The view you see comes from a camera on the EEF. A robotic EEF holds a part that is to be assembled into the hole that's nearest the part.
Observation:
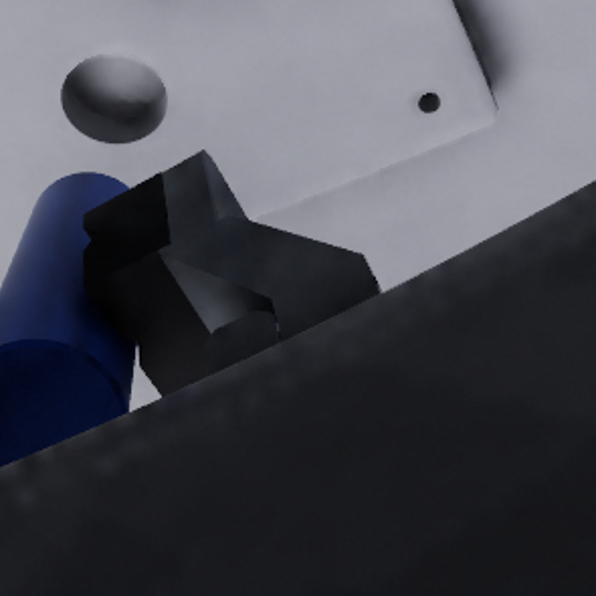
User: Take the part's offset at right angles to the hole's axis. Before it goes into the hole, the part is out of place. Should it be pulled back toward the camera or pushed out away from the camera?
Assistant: Pushed out

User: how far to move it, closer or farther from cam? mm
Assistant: farther, 2 mm

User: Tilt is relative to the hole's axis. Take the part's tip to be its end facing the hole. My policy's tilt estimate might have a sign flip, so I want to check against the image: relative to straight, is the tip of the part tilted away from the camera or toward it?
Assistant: The tip is tilted away from the camera.

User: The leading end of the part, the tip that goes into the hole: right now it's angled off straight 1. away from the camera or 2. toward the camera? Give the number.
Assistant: 1

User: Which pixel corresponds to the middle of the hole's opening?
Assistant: [114, 100]

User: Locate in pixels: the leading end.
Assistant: [89, 227]

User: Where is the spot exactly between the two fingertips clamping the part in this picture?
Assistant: [63, 279]

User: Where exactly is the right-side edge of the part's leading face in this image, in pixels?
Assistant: [148, 237]

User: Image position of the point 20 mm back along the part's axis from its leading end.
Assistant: [74, 288]

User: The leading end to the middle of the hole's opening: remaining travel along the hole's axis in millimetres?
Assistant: 34 mm

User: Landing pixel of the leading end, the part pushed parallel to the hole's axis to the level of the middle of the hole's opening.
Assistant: [112, 91]

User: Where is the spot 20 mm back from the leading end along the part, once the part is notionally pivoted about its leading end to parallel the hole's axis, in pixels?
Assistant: [71, 333]
